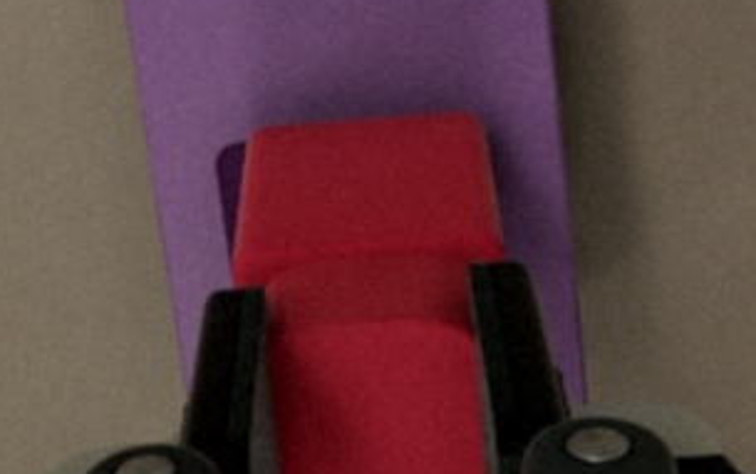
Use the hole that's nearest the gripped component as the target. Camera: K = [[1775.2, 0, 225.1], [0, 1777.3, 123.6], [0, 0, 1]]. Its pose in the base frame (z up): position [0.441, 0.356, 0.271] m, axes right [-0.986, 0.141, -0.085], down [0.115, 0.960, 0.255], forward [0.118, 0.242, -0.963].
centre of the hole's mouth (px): (344, 244)
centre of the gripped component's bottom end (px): (372, 226)
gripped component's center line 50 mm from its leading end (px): (377, 418)
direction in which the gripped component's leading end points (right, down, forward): [0.07, -0.35, 0.94]
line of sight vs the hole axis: 19°
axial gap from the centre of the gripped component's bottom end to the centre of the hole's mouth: 3.8 mm
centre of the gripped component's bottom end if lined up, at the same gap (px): (343, 253)
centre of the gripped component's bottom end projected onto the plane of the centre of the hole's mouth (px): (372, 218)
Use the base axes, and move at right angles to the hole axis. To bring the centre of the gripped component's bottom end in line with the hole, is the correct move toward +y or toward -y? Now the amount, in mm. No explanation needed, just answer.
+y, 3.3 mm
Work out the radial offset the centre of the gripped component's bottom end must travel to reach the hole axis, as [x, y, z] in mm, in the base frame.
[4.2, 3.3, 0.0]
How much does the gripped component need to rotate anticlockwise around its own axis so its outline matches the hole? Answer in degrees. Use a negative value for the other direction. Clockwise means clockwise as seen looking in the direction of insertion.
2
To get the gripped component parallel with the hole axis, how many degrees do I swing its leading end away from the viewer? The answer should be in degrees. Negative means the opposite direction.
6
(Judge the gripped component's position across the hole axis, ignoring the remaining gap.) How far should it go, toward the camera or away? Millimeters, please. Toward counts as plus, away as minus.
-3.9 mm
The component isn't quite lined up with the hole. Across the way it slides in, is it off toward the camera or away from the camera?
toward
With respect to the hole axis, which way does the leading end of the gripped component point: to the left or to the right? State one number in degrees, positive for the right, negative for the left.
-1
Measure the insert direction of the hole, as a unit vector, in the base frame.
[0.00, 0.00, -1.00]
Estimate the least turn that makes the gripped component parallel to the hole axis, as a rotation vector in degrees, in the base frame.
[6, 0, 0]
